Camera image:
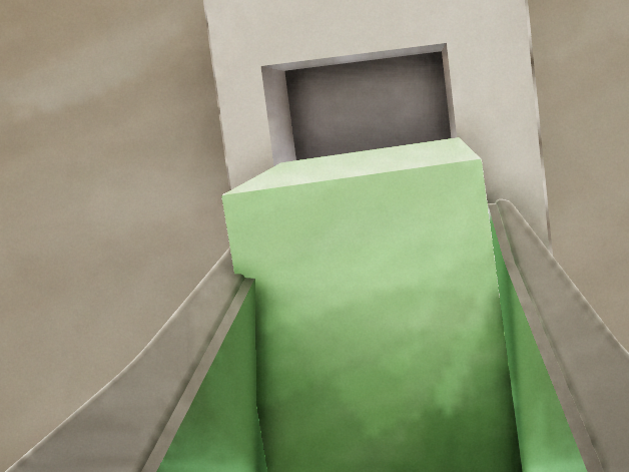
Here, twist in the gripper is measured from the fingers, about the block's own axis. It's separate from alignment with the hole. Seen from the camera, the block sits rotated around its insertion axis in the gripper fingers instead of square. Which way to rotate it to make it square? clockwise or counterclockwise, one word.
clockwise
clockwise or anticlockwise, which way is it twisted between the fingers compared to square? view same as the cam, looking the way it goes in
anticlockwise
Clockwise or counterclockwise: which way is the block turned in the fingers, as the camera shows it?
counterclockwise
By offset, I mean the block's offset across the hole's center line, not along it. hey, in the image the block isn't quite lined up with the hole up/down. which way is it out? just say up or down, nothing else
down
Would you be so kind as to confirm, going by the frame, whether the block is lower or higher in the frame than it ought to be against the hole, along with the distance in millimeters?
Lower, 12.9 mm
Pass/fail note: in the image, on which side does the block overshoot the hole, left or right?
Right
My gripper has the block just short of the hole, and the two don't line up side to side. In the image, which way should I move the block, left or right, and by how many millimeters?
Left, 3.0 mm
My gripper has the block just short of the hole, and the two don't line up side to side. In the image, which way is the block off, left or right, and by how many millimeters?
Right, 3.0 mm
